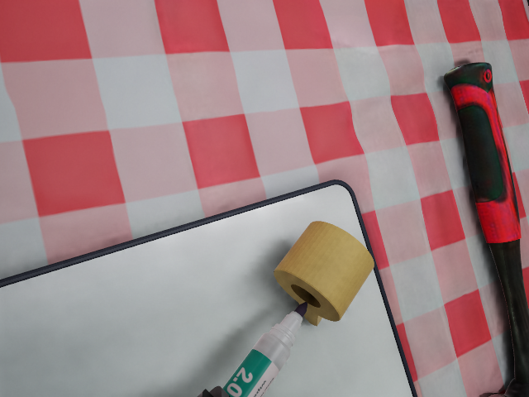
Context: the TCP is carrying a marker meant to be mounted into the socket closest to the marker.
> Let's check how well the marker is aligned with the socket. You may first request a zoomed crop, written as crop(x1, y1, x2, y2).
crop(200, 247, 350, 397)
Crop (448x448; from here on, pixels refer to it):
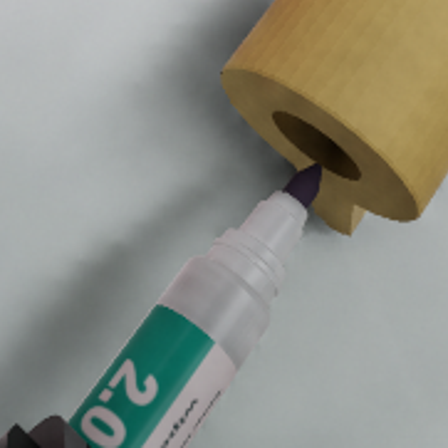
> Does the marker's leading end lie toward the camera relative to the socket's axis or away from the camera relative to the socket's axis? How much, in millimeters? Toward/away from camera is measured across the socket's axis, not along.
0 mm
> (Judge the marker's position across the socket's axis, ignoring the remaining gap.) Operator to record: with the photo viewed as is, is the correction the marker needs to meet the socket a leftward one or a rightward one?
Leftward
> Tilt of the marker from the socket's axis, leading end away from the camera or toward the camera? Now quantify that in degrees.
away, 8.7°
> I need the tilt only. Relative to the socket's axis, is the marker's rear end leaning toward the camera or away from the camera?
toward
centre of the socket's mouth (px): (315,145)
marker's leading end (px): (319,165)
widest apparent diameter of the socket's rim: 109 px
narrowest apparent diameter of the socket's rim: 28 px
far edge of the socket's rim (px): (308,157)
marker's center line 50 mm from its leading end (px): (139,417)
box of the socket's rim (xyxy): [272, 111, 361, 180]
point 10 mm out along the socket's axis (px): (282,192)
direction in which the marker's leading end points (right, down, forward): [0.59, -0.62, 0.51]
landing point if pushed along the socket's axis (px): (326,154)
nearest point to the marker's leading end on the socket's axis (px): (308,156)
